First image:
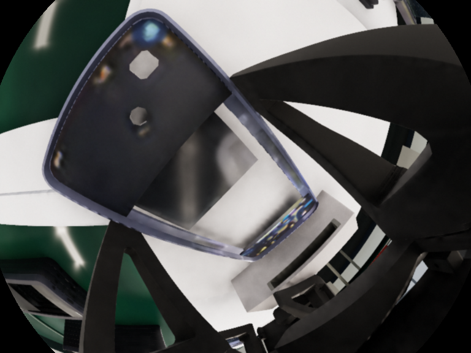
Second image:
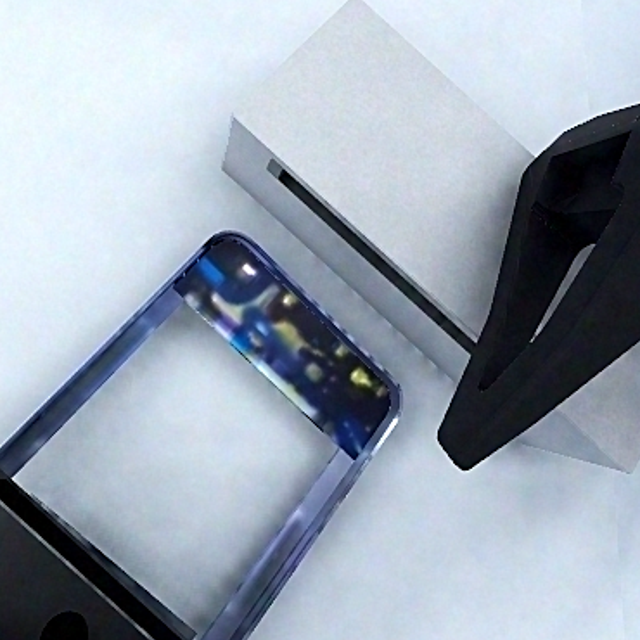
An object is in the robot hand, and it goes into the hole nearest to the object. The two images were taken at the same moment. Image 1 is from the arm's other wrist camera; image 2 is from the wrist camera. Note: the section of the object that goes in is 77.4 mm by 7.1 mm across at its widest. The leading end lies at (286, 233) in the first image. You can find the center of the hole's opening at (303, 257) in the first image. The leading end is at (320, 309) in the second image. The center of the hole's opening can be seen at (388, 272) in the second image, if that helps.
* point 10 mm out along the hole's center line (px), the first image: (299, 255)
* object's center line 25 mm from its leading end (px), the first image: (274, 227)
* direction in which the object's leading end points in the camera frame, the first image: [0.60, 0.47, 0.65]
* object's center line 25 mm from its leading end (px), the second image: (266, 373)
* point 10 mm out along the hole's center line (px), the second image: (365, 299)
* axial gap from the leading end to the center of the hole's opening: 15.0 mm
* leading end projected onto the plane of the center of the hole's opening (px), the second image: (350, 273)
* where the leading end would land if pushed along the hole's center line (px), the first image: (292, 237)
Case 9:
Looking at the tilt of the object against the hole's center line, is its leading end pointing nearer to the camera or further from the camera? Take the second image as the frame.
further
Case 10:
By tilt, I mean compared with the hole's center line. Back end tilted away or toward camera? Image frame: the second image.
toward
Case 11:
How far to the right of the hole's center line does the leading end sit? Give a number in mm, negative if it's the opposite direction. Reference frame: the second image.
-8.0
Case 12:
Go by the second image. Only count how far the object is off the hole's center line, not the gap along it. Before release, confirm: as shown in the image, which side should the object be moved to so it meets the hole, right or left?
Right
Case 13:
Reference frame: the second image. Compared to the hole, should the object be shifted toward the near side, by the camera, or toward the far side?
Toward the near side, 21.3 mm.
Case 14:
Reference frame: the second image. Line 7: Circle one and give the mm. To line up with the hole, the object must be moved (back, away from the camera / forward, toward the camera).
Forward, toward the camera, 21.3 mm
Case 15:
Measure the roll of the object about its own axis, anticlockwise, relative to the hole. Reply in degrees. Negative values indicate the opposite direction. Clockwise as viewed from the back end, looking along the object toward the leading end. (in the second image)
-5
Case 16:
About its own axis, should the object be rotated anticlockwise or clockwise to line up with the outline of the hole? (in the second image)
anticlockwise
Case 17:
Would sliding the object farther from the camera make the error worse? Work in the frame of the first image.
Yes
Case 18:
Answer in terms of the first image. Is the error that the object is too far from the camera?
Yes
